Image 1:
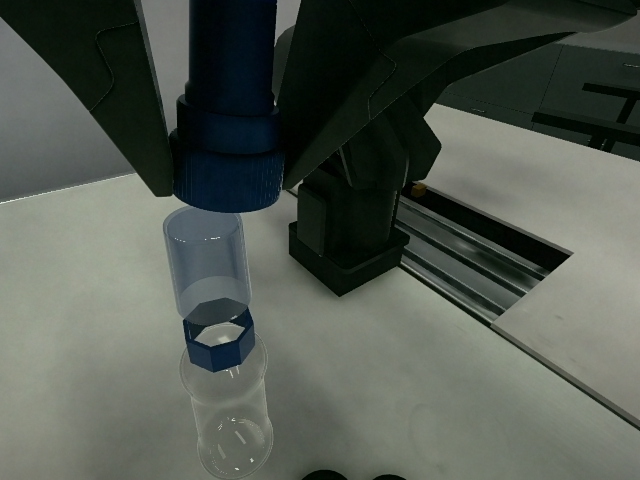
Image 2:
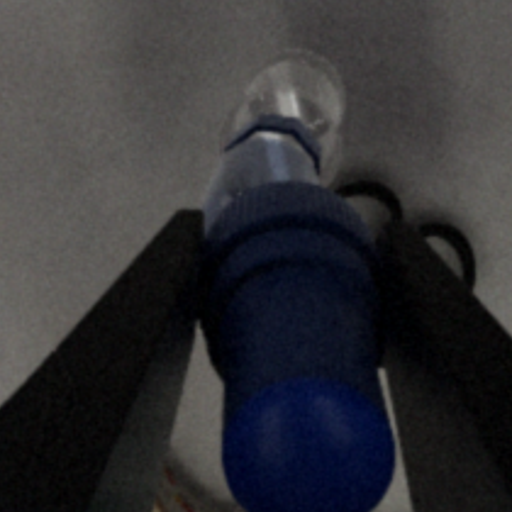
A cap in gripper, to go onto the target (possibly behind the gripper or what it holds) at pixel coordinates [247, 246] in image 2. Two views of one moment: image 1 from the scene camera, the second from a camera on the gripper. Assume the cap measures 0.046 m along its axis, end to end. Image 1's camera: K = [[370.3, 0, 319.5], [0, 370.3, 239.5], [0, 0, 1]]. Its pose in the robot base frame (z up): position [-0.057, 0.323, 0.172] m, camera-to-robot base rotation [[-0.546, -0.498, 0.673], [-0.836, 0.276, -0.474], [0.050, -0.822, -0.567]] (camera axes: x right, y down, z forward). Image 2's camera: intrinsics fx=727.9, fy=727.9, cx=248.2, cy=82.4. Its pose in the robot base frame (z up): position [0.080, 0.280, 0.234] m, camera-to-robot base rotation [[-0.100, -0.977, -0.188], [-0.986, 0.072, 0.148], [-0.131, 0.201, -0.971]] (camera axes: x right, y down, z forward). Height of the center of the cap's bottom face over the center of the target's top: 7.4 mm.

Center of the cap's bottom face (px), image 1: [227, 188]
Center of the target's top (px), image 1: [202, 220]
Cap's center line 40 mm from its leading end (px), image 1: [233, 14]
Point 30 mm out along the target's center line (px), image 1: [185, 103]
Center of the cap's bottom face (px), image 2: [288, 263]
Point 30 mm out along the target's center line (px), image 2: [217, 341]
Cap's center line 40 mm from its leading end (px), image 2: [305, 431]
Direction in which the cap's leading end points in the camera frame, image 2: [0.01, -0.20, 0.98]
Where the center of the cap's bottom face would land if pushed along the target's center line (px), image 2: [292, 243]
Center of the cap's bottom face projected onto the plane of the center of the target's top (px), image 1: [229, 212]
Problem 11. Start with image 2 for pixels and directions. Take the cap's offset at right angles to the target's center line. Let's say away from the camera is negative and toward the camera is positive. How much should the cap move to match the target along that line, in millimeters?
-2.5 mm
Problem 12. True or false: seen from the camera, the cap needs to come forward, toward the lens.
False
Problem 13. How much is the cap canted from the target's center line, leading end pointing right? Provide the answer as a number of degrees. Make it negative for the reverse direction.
-7
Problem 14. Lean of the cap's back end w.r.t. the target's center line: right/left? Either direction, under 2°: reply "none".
Right
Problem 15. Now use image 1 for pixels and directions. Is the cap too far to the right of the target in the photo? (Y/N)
Y
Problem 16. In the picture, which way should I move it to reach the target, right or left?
left
